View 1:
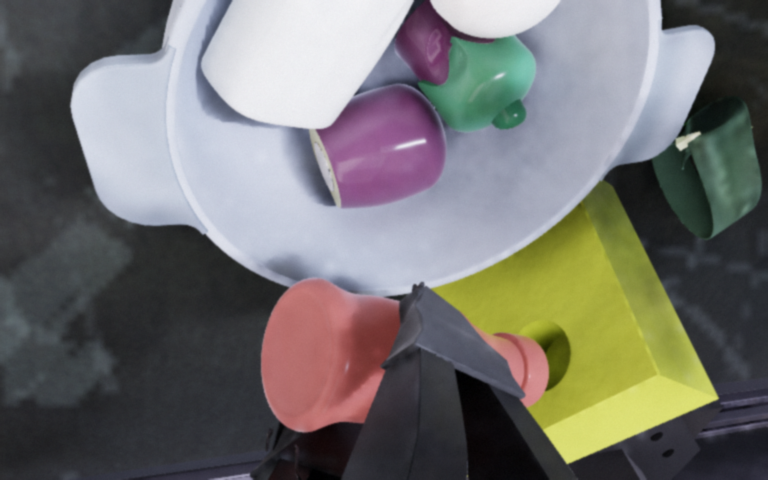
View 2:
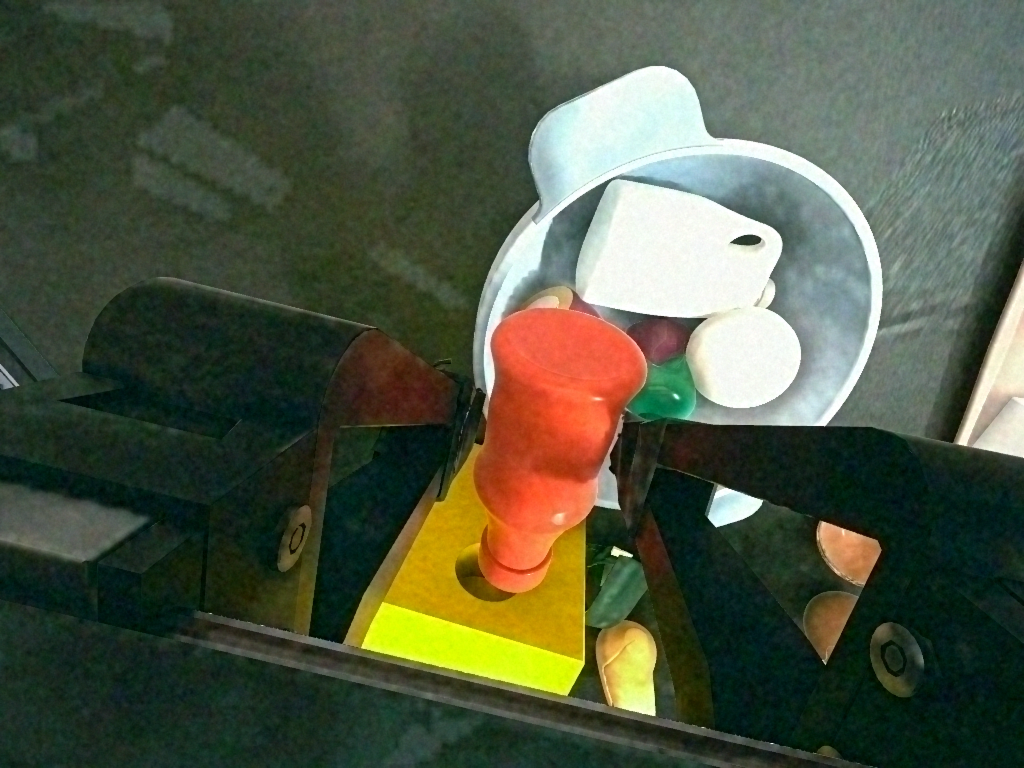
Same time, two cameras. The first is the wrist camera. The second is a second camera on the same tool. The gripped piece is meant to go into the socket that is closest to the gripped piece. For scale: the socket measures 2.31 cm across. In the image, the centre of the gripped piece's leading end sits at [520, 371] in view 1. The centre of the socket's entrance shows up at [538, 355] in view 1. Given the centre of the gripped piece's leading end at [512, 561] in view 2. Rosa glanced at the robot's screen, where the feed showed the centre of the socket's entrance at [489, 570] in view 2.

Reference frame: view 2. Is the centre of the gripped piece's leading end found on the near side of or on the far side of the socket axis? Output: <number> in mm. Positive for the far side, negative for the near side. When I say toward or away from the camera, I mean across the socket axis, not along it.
-11

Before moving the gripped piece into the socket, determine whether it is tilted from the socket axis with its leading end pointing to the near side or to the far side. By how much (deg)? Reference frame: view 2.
8° to the far side

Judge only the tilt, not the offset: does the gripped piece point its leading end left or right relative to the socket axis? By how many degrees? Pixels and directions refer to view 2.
3° right

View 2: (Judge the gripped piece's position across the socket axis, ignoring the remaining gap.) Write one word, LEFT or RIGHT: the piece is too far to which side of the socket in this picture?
RIGHT
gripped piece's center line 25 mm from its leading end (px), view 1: [460, 366]
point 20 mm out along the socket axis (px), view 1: [498, 341]
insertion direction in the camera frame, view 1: [0.74, 0.32, 0.59]
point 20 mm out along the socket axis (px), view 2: [503, 528]
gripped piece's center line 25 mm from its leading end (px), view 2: [527, 505]
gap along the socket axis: 20 mm
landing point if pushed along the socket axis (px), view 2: [496, 605]
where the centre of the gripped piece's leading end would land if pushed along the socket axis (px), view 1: [562, 384]

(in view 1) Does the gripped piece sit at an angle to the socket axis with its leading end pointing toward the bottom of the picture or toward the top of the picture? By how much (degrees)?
8° up

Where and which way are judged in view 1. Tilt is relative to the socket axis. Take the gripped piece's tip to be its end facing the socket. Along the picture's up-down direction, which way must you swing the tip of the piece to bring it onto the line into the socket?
Downward
